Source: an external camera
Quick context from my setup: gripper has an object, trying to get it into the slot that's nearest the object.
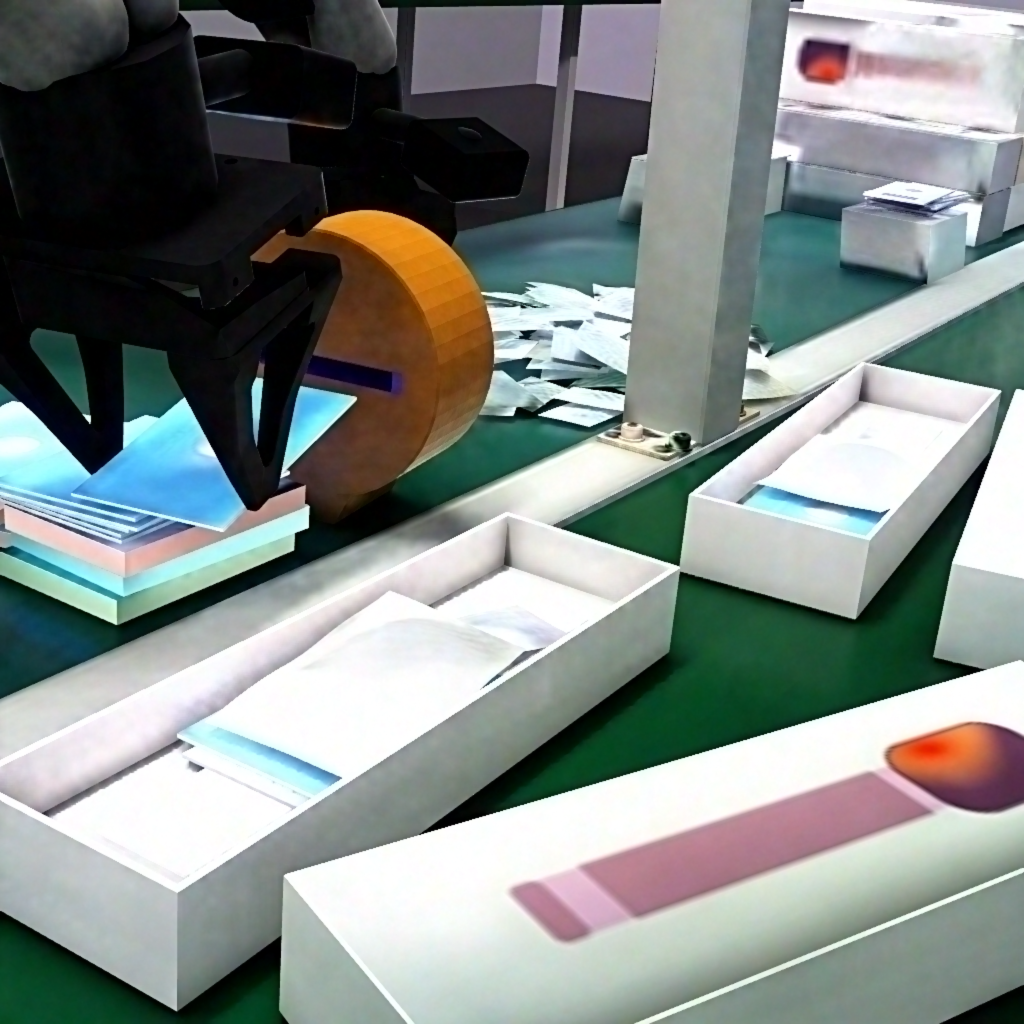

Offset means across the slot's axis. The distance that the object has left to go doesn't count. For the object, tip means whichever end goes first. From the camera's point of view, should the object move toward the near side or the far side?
Toward the far side.

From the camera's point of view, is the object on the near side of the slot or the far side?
The near side.

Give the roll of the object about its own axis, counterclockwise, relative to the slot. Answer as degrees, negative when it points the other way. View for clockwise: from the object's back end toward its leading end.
+1

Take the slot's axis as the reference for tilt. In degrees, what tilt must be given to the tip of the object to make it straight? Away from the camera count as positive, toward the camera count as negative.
+6°

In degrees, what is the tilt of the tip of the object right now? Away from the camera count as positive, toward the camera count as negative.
-6°

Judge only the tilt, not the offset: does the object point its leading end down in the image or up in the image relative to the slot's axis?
Up

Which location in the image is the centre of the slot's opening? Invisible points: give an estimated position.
(316, 365)

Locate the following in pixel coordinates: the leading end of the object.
(285, 384)

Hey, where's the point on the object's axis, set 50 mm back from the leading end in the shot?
(208, 454)

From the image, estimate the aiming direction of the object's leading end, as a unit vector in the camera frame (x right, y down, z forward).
[0.40, -0.53, 0.75]

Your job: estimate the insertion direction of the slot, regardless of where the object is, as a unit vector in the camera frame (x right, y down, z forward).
[0.42, -0.30, 0.86]

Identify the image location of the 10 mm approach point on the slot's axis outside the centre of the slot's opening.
(302, 372)

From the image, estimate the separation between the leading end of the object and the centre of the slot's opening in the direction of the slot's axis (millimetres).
27.2 mm

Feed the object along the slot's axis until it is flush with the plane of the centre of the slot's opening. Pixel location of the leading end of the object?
(325, 367)

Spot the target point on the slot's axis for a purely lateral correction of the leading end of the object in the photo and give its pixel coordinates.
(276, 382)

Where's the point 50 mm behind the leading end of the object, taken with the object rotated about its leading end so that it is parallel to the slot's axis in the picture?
(203, 420)

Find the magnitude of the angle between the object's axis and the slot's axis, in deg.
14 deg
